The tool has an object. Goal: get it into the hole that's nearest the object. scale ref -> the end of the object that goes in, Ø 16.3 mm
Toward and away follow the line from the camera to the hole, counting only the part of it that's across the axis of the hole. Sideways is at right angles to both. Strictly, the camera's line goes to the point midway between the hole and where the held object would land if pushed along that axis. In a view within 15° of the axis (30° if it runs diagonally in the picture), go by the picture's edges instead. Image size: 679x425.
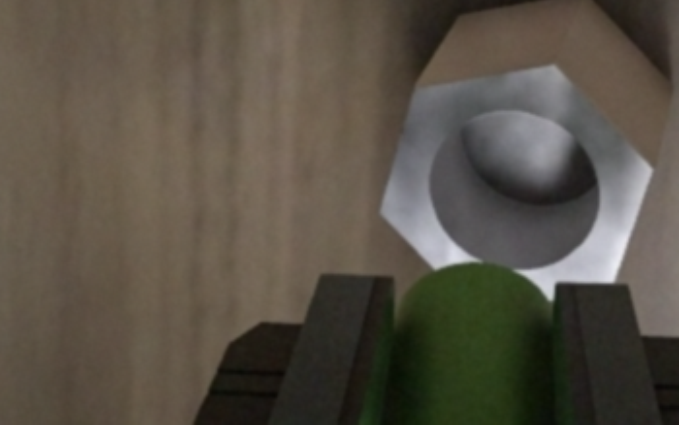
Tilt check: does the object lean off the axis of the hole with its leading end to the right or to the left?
left

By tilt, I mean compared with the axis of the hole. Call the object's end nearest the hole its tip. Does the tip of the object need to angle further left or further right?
Further right

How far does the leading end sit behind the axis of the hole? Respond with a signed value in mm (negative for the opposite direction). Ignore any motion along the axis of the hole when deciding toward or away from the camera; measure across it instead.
5.0

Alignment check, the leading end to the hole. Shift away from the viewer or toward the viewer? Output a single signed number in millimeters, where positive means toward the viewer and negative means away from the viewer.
5.0

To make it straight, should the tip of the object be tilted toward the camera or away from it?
The tip should be tilted 4° away from the camera.

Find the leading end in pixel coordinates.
(475,328)

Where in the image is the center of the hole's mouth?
(513,191)

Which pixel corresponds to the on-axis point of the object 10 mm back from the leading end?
(471,395)

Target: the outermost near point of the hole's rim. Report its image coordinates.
(543,117)

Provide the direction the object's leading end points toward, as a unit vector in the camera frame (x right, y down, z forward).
[-0.01, -0.41, 0.91]

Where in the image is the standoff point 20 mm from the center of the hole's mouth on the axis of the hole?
(478,276)

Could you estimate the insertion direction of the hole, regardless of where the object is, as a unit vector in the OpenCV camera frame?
[0.15, -0.28, 0.95]

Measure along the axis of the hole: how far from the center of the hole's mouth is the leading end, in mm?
20.9 mm

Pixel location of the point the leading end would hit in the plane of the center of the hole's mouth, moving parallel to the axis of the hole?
(512,234)

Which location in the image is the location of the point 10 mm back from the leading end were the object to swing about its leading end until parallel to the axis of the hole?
(454,382)

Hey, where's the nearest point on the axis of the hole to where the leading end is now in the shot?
(477,281)
